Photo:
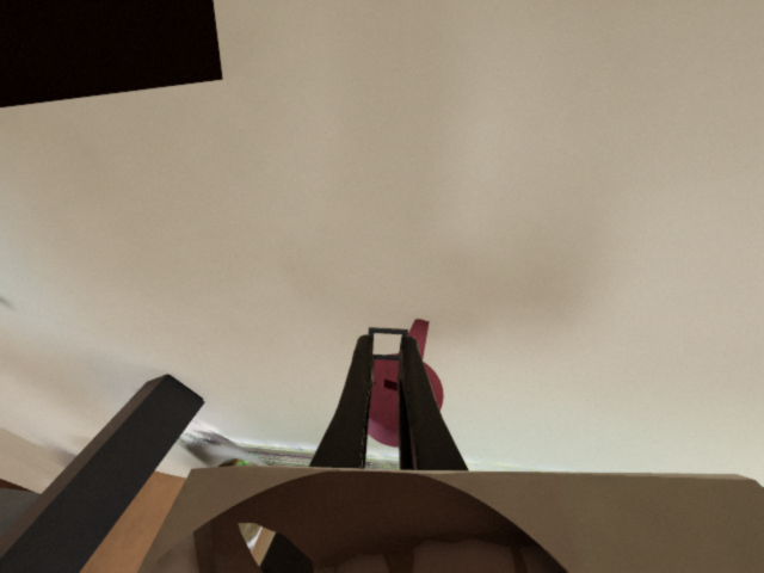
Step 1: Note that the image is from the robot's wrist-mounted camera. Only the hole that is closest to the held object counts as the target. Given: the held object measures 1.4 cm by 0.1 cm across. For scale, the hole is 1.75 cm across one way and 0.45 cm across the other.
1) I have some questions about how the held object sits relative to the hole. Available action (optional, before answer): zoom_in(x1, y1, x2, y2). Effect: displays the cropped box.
zoom_in(290, 280, 490, 480)
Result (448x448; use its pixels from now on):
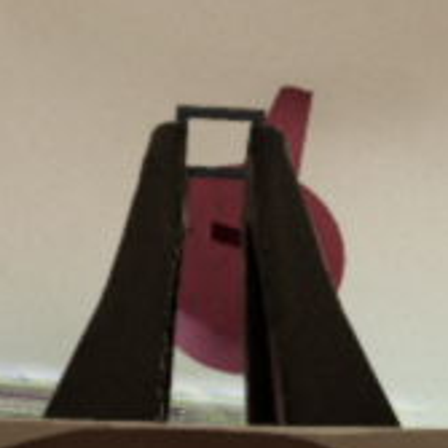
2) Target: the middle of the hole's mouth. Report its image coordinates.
(247, 241)
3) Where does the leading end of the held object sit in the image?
(214, 175)
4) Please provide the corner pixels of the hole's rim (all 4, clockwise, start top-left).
(211, 220), (289, 245), (284, 262), (205, 237)
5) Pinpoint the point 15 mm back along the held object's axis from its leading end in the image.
(219, 124)
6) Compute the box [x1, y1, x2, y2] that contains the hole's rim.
[205, 220, 289, 262]
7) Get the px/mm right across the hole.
4.7
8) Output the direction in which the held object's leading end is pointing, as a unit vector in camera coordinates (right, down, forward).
[-0.05, 0.70, 0.71]
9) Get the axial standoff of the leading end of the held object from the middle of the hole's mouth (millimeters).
35.0 mm
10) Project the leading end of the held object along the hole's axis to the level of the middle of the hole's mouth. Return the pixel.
(203, 282)
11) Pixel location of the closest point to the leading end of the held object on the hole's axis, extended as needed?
(264, 133)
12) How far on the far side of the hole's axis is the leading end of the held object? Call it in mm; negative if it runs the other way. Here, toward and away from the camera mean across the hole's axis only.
-11.2
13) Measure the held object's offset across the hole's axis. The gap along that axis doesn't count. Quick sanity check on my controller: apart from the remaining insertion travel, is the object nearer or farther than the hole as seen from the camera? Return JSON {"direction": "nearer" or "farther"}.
{"direction": "nearer"}
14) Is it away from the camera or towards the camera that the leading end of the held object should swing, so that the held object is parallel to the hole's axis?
Towards
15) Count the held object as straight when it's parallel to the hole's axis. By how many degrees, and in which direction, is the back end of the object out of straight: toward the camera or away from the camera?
6°, toward the camera
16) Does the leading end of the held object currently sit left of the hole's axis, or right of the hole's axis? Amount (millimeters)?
Left, 7.9 mm
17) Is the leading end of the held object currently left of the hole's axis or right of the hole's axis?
Left
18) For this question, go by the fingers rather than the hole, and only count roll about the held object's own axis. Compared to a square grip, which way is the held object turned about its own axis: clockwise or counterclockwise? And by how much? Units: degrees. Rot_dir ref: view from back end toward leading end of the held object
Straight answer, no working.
Clockwise, 1°
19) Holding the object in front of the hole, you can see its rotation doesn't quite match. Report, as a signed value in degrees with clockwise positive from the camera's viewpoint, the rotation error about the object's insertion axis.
-17 degrees
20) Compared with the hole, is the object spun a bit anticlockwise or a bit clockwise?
anticlockwise
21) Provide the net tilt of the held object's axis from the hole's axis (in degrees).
6°
